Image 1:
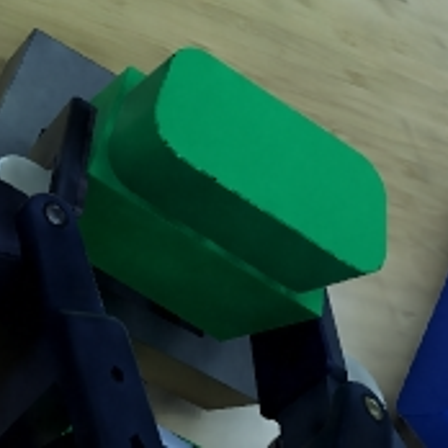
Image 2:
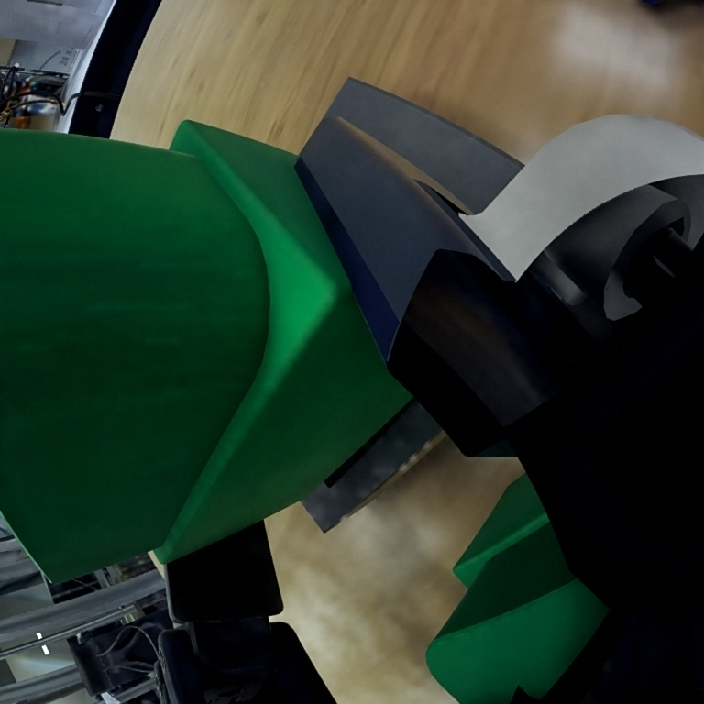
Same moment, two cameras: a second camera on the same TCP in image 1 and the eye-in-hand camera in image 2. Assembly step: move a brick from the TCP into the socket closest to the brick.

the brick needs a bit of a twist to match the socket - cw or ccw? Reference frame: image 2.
ccw

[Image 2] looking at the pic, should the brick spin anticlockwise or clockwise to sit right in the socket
anticlockwise

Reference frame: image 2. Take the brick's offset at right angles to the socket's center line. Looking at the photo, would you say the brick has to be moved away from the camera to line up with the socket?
Yes

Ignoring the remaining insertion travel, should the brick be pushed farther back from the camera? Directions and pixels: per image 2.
Yes.

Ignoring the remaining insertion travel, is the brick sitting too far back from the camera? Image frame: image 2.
No.

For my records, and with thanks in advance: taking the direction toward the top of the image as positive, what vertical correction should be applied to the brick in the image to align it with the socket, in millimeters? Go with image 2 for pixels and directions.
+1 mm
